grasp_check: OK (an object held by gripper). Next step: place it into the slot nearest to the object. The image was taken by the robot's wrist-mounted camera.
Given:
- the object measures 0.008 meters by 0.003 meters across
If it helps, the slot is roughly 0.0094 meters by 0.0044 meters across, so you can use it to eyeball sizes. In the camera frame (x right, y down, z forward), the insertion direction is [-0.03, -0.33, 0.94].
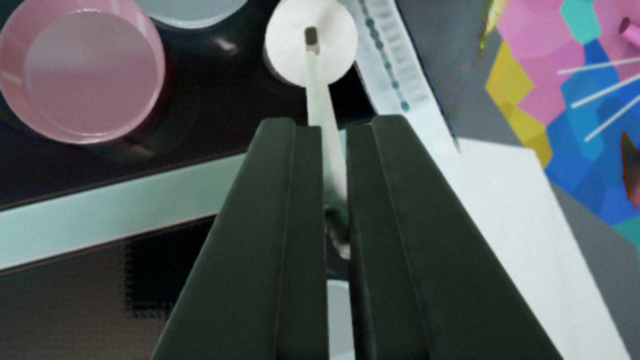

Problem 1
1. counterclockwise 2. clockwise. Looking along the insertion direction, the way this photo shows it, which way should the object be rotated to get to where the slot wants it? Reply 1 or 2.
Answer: 2
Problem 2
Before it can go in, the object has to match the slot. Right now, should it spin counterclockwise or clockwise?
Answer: clockwise
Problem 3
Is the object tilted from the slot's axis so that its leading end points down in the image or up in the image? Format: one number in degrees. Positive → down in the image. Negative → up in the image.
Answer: -1
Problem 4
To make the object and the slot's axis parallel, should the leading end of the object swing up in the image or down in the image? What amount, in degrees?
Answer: 1 degree down
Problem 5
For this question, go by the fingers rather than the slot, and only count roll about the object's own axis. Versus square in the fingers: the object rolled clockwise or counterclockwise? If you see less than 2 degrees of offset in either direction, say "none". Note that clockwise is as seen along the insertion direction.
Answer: Counterclockwise
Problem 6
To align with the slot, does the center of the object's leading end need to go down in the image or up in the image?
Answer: Up
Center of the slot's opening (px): (312,41)
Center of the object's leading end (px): (314,64)
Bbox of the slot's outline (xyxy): [304, 26, 319, 56]
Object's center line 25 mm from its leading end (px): (317,82)
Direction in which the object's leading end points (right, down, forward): [-0.03, -0.35, 0.93]
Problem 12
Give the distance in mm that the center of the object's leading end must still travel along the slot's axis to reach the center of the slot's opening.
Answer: Can't tell exactly from nearly end-on: probably 15 to 35 mm. A look from the side would settle it.
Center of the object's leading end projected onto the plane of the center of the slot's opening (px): (312,52)
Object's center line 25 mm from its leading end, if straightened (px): (317,80)
